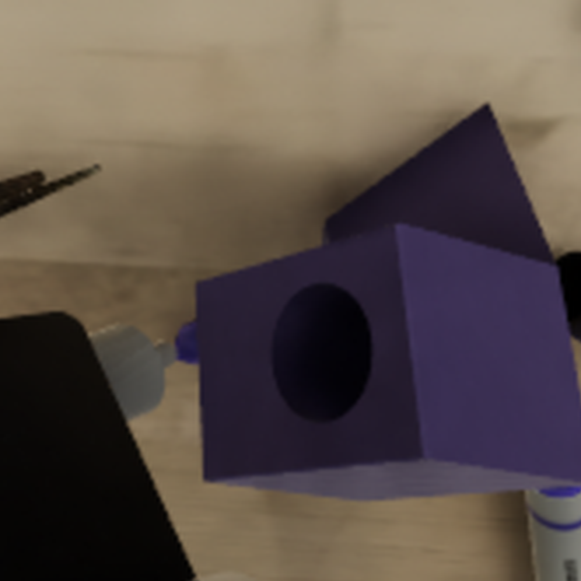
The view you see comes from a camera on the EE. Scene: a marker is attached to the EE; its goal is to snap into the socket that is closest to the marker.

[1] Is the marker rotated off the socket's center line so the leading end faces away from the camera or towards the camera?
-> away
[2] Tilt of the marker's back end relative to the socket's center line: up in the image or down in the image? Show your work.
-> Leading end at [172, 350]
10 mm back along its center line: [109, 377]
If it were straight, that would be at [100, 337]
The difference has a component of 37.4 px down in the image
At about 9.79 px/mm, that's 37.4 / 9.79 = 3.8 mm
Its back end leans asin(3.8 / 10) = 22° that way, so its leading end points up in the image
=> down
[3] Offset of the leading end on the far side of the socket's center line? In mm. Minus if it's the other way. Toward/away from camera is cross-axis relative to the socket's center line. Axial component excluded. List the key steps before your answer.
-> Leading end at [172, 350], socket at [319, 351]
Gap along the axis ≈ 19.3 mm
Pushed straight in, it lands at [300, 374]
Its miss has a component of 17.0 px away from the camera
Scale that way ≈ 6.35 px/mm
Offset = 17.0 / 6.35 = 2.7 mm
=> +2.7
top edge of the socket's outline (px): [327, 282]
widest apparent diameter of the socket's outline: 140 px
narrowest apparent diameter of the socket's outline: 101 px
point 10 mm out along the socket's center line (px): [255, 338]
